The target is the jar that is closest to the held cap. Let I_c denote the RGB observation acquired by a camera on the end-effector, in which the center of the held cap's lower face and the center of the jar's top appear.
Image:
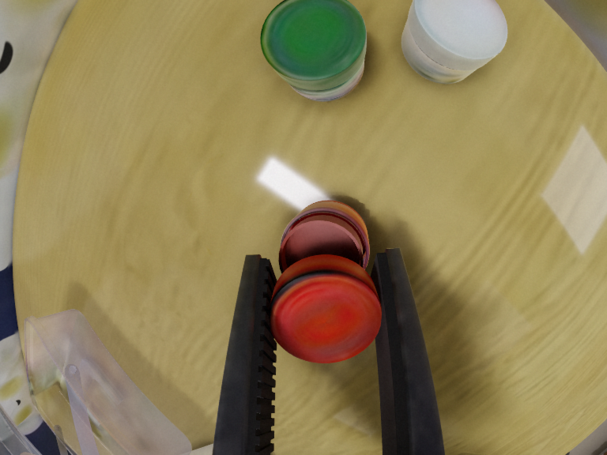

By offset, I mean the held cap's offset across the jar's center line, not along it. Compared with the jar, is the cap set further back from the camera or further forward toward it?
Further back
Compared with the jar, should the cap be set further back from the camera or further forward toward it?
Further forward
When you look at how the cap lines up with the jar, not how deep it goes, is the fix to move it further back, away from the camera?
No
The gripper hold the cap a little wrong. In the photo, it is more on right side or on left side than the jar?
Right side
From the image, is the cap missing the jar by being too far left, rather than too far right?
No
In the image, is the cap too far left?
No
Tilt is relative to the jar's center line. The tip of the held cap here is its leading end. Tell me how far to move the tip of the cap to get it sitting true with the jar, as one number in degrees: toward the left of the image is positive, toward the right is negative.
-8°
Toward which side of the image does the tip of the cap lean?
Left
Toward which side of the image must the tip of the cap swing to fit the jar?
Right
